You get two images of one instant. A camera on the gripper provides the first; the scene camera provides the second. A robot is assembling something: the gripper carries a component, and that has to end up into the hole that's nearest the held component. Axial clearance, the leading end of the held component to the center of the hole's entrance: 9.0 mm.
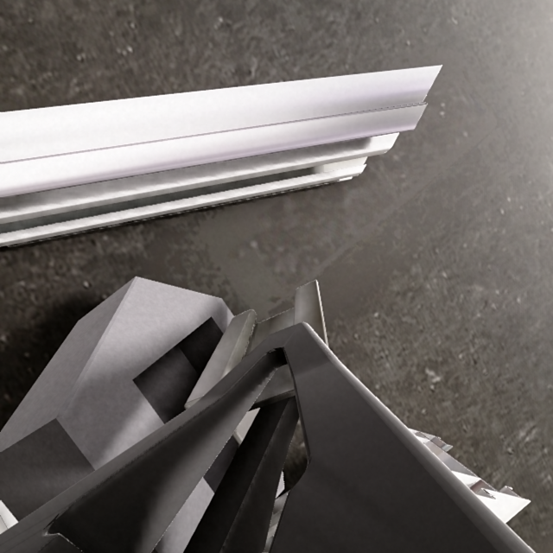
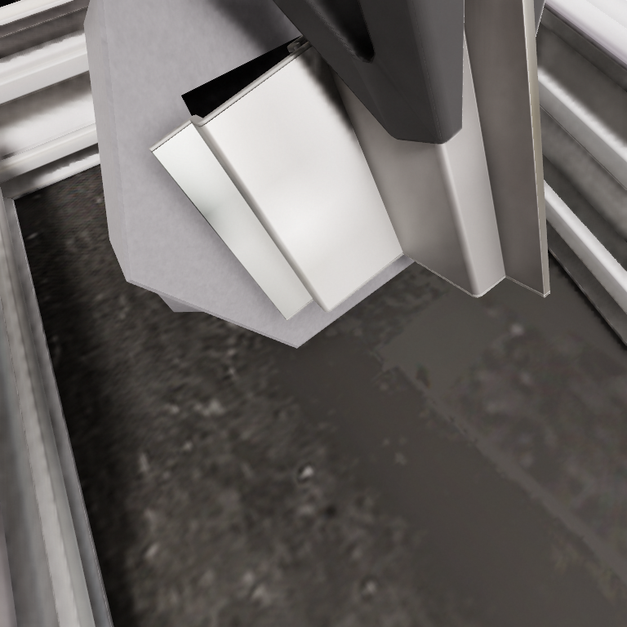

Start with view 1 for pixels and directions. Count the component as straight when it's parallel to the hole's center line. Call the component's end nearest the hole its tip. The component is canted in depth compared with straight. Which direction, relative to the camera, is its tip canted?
Toward the camera
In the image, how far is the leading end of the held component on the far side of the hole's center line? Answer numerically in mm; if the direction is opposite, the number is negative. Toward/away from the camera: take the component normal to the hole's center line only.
4.4
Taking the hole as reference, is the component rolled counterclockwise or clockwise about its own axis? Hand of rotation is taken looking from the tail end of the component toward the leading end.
counterclockwise
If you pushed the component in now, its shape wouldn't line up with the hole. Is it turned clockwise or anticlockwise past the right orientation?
It's turned anticlockwise past it.
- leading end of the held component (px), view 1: [241, 393]
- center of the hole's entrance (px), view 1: [213, 385]
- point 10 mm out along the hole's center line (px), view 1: [230, 376]
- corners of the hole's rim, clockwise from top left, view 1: [132, 380], [211, 316], [261, 389], [217, 497]
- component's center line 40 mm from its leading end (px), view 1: [326, 362]
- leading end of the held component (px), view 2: [305, 192]
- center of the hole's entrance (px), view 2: [314, 168]
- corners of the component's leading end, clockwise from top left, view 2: [147, 147], [333, 12], [409, 222], [285, 318]
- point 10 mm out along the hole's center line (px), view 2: [334, 172]
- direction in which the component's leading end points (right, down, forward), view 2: [-0.43, -0.49, 0.76]
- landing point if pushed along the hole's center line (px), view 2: [288, 187]
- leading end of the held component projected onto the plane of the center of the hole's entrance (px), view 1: [226, 401]
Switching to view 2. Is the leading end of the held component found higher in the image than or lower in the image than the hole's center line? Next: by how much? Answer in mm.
lower, 6.7 mm
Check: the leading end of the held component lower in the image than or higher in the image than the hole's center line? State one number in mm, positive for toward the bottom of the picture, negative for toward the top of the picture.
6.7
